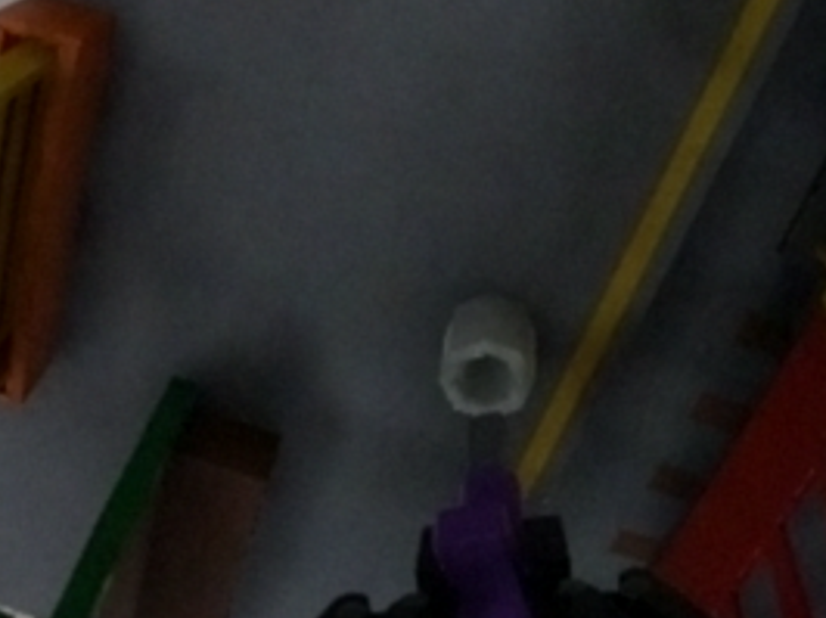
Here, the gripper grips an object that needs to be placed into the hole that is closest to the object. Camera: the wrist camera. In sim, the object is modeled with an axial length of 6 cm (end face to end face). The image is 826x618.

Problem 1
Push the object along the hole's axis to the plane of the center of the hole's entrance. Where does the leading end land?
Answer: (492, 356)
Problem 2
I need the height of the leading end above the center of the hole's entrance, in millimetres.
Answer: 28.1 mm
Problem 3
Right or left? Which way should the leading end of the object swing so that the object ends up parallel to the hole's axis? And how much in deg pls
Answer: Right, 3°
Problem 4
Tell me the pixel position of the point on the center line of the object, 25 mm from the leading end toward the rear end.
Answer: (491, 492)
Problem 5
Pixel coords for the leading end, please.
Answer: (488, 422)
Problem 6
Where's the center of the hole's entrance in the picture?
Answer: (486, 381)
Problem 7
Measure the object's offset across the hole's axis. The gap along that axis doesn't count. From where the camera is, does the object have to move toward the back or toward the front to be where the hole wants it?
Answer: back
